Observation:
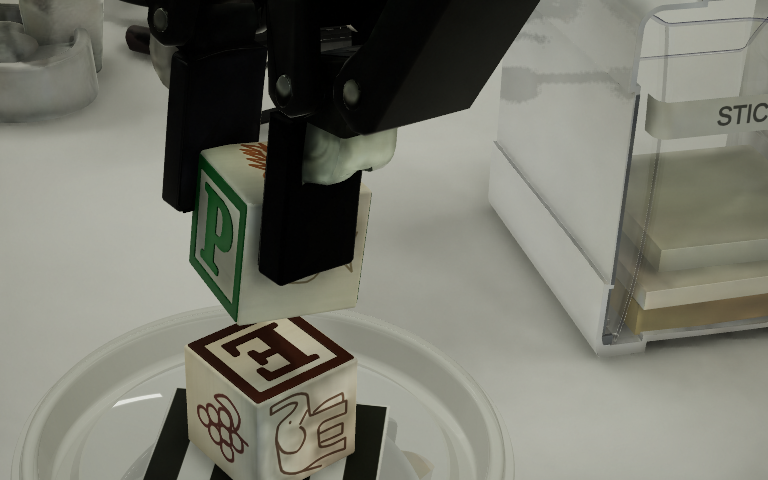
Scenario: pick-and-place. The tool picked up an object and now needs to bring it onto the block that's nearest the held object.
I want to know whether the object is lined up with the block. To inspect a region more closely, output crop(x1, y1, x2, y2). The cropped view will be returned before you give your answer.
crop(130, 180, 430, 480)
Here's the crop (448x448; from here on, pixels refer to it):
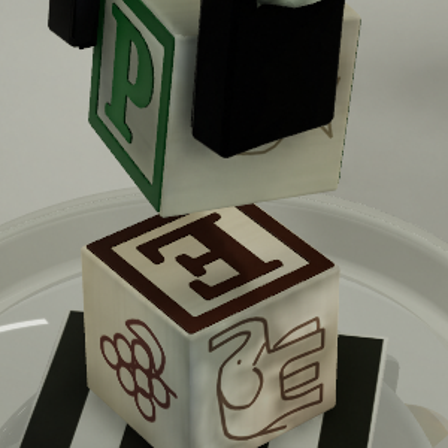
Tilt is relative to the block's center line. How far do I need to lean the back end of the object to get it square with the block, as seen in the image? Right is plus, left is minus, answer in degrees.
-5.4°
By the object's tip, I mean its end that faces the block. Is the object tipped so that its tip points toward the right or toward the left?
Its tip points toward the left.
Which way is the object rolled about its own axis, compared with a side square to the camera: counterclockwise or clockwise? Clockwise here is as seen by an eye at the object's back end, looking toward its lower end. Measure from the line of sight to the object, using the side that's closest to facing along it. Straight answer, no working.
counterclockwise
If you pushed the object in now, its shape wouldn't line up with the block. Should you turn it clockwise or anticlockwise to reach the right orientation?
Turn it anticlockwise.
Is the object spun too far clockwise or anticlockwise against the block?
clockwise
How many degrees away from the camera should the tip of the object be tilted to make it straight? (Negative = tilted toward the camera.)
4.2°
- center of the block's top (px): (210,254)
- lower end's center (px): (211,157)
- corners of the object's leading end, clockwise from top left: (85,124), (257,101), (340,191), (159,220)
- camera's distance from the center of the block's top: 31.8 cm
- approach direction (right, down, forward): [-0.04, 0.85, 0.53]
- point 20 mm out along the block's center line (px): (209,148)
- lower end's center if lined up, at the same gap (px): (209,158)
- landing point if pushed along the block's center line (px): (212,253)
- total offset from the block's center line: 0 mm
